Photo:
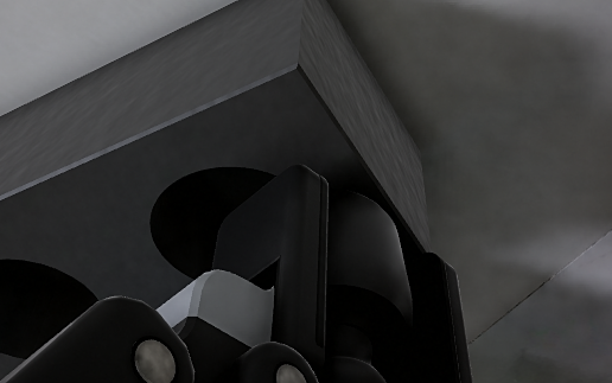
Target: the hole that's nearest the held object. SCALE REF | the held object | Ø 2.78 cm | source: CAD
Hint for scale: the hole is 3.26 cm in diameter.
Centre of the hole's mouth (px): [237, 232]
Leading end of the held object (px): [322, 244]
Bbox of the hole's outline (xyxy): [150, 167, 325, 290]
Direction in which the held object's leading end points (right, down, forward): [-0.05, -0.53, 0.85]
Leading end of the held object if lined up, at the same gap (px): [236, 243]
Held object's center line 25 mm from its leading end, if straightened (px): [319, 363]
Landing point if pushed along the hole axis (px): [323, 233]

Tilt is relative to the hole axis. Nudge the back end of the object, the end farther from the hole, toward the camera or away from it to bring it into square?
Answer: Away from it

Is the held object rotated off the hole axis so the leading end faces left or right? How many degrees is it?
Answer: Left, 4°

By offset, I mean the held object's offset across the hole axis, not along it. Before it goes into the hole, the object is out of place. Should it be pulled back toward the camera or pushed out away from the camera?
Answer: Pushed out

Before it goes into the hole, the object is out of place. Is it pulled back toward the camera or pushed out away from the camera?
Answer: Pulled back

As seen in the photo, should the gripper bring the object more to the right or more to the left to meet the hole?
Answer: It should bring it more to the left.

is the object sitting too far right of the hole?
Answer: yes
